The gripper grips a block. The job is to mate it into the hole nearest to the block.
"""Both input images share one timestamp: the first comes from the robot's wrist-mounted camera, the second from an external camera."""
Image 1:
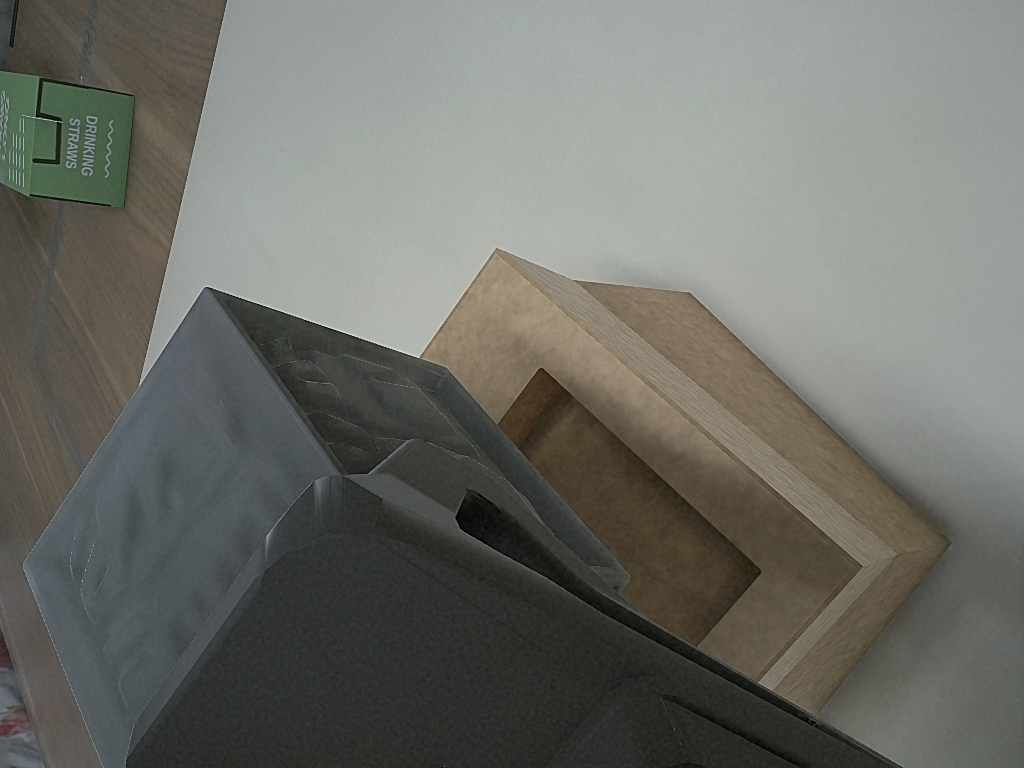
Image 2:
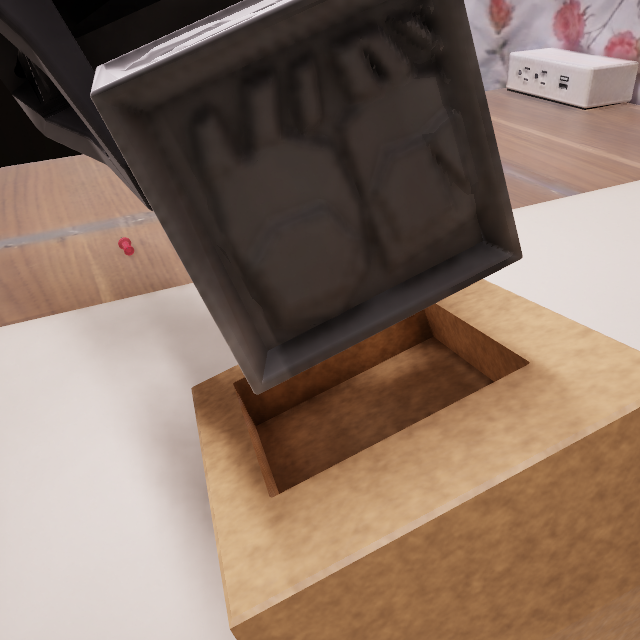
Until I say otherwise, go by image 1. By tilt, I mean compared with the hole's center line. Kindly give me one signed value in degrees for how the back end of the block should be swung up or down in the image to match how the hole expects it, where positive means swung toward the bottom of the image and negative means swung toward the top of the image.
+7°
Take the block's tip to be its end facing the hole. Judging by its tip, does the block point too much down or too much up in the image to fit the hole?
down
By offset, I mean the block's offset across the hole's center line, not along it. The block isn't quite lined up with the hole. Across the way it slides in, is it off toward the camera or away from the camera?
away
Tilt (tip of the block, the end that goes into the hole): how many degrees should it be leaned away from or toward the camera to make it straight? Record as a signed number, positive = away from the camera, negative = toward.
4°
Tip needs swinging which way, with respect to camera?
Away from the camera.
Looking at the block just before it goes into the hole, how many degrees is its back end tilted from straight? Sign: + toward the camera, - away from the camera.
-4°
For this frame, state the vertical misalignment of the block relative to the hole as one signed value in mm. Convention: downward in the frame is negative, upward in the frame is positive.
+2.5 mm
